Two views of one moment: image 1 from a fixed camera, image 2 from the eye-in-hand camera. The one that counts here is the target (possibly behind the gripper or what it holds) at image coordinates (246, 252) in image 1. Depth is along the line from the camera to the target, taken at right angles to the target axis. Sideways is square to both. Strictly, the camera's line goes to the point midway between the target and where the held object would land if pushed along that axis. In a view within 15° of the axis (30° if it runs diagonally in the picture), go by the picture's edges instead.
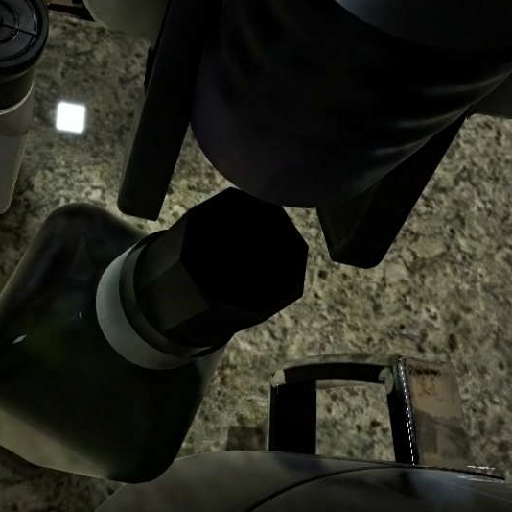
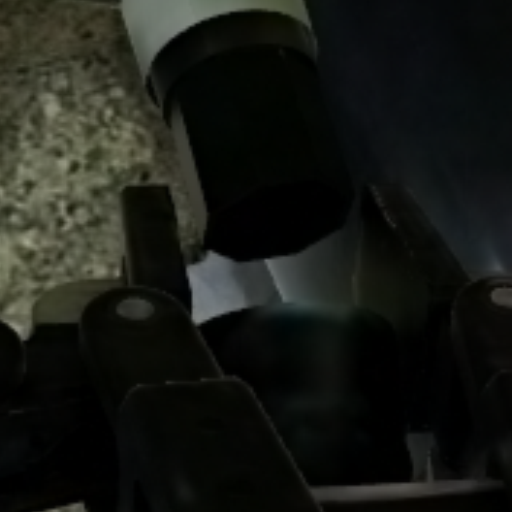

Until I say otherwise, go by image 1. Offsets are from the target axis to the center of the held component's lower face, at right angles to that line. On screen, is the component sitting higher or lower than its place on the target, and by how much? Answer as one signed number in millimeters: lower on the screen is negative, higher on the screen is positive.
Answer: +13.5 mm

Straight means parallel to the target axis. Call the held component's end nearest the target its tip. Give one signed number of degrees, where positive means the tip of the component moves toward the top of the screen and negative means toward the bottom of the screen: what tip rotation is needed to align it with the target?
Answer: 6

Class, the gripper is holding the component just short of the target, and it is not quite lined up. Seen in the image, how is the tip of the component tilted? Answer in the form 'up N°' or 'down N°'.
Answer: down 6°

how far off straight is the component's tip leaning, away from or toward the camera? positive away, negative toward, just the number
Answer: +7°

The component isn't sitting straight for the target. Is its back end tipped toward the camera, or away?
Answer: Toward

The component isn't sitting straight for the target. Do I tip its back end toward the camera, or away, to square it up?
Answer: Away
